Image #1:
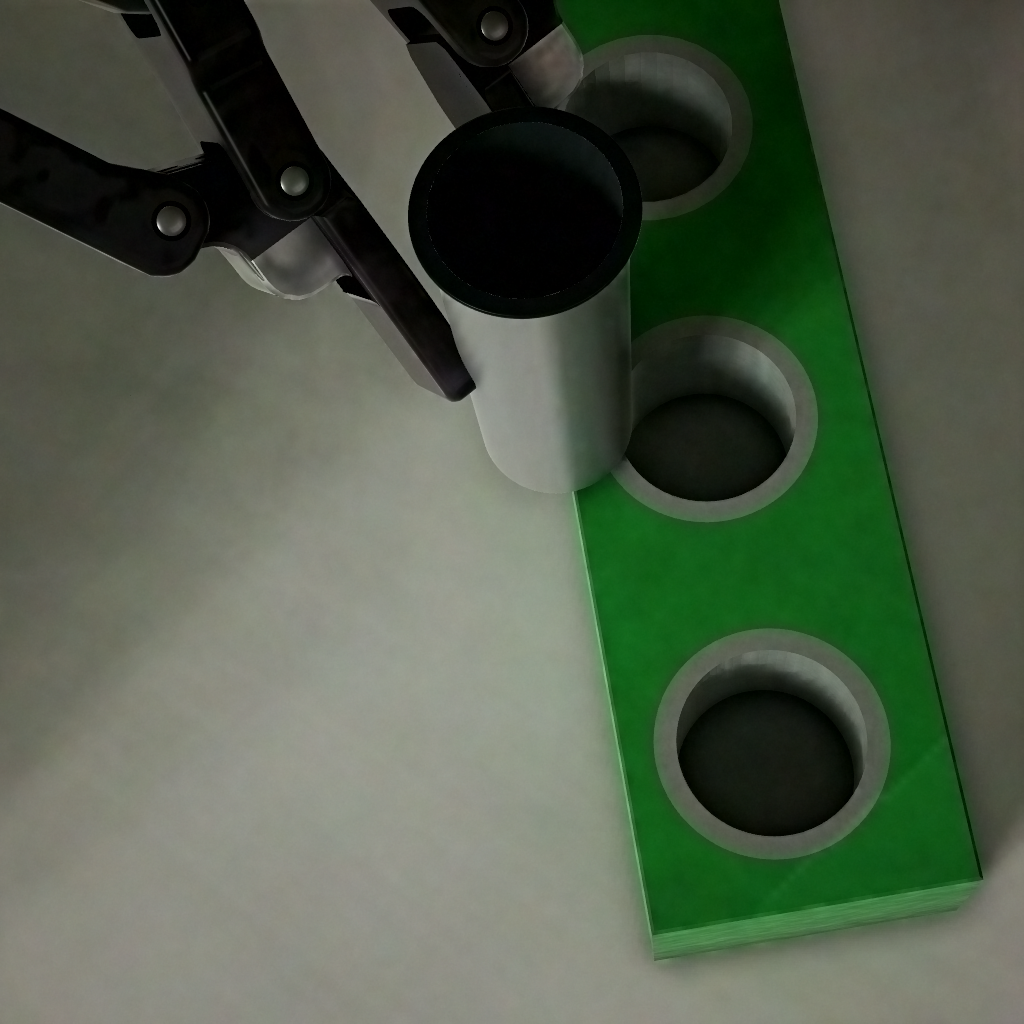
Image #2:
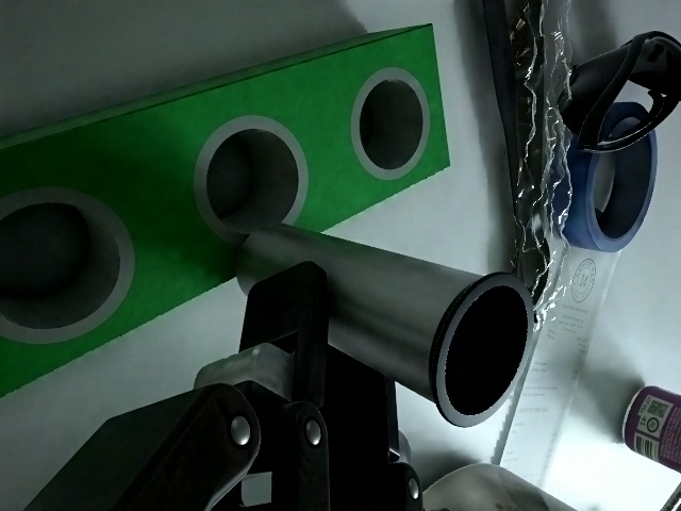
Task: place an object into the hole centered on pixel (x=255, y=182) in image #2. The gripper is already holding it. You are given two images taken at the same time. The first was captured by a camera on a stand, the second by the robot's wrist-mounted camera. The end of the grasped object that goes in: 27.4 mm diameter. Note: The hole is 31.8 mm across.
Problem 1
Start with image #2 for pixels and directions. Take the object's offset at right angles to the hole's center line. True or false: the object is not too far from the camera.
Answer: False

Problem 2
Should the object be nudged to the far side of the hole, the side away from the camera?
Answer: No

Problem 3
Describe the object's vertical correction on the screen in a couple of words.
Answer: Move it up

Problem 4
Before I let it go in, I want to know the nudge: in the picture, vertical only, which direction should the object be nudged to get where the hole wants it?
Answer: Up

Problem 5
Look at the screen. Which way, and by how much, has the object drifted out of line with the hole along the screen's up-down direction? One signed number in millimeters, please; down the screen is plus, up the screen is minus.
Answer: +22.4 mm
